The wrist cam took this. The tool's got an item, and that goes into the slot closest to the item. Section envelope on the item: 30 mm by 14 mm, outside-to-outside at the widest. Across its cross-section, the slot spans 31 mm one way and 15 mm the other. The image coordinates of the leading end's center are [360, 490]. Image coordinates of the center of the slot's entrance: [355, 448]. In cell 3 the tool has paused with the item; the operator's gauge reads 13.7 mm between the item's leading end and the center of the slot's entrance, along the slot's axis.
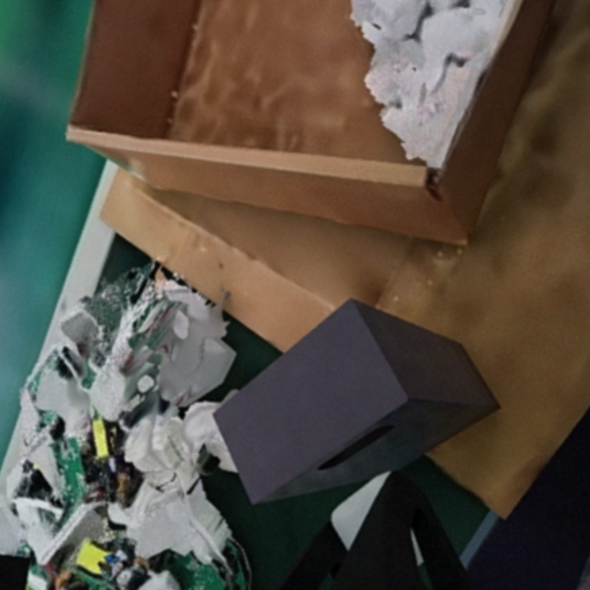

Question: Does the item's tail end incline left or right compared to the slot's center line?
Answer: right
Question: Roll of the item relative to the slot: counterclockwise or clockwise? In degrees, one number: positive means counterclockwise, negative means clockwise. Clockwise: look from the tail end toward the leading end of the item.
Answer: 8
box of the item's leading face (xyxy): [330, 468, 391, 511]
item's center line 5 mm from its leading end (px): [368, 503]
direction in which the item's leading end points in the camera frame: [-0.52, -0.81, 0.26]
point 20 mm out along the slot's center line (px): [382, 500]
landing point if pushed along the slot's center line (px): [341, 454]
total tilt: 5 degrees
